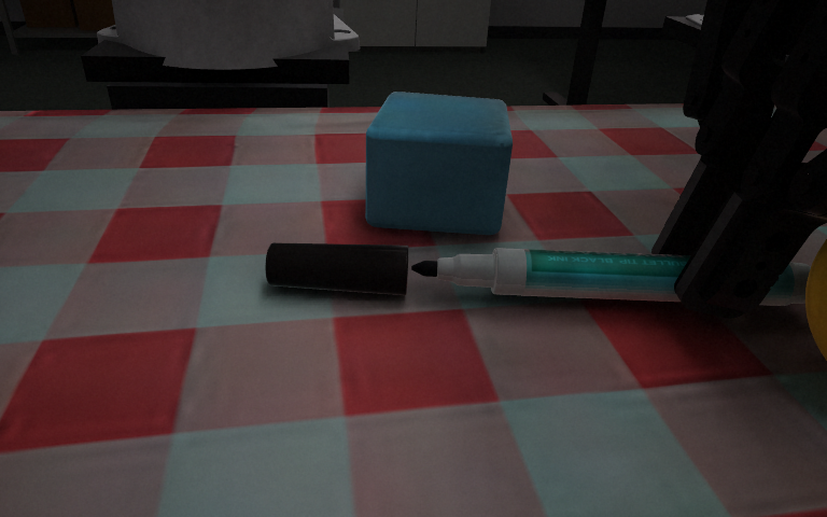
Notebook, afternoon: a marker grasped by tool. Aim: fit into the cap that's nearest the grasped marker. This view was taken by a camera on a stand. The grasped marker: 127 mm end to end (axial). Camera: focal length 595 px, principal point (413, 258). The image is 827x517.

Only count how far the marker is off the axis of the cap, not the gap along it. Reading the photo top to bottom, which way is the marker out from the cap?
Toward the top
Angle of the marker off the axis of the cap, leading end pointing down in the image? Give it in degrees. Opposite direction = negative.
+1
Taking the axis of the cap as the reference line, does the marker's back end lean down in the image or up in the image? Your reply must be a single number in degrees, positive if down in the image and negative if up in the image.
-1
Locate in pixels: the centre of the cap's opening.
(407, 270)
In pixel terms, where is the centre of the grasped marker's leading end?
(411, 267)
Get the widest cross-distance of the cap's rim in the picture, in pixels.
34 px
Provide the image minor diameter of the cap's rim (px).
1 px
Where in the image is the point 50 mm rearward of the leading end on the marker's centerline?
(566, 273)
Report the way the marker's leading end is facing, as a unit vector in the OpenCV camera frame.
[-1.00, -0.04, -0.01]
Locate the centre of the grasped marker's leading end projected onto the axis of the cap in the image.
(411, 270)
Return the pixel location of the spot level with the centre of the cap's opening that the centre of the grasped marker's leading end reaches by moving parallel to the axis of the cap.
(407, 267)
